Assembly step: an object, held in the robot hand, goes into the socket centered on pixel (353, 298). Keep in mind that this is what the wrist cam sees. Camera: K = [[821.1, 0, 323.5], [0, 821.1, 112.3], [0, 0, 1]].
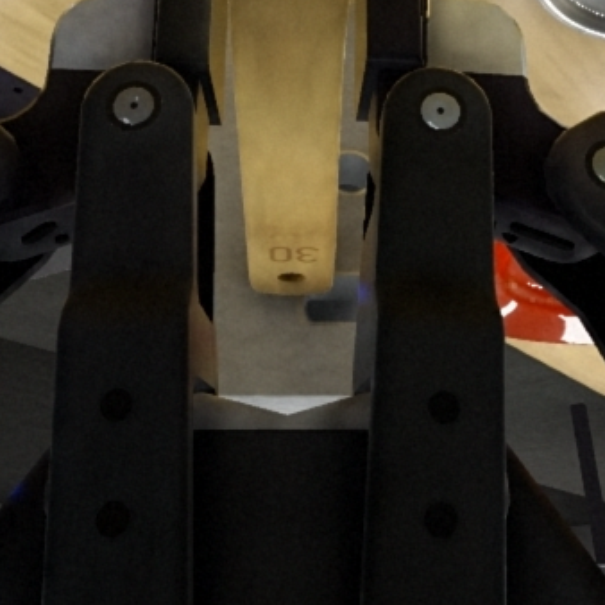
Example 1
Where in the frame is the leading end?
x=291, y=282
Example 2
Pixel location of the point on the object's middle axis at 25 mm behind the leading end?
x=291, y=249
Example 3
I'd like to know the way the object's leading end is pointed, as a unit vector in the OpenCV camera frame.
[-0.03, 0.54, 0.84]
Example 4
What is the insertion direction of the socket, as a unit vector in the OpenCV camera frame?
[-0.03, 0.52, 0.85]
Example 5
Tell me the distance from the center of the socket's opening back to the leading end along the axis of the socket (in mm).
1
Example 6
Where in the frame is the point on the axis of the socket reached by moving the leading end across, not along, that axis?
x=353, y=297
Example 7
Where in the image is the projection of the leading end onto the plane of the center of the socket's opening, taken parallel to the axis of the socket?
x=291, y=283
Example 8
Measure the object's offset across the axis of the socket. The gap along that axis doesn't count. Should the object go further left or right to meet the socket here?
right
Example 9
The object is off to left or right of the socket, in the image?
Left
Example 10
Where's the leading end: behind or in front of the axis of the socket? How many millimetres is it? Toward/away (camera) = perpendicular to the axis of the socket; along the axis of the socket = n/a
3 mm behind
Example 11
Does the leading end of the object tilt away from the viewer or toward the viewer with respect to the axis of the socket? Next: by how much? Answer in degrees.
1° toward
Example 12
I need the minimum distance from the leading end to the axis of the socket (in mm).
19
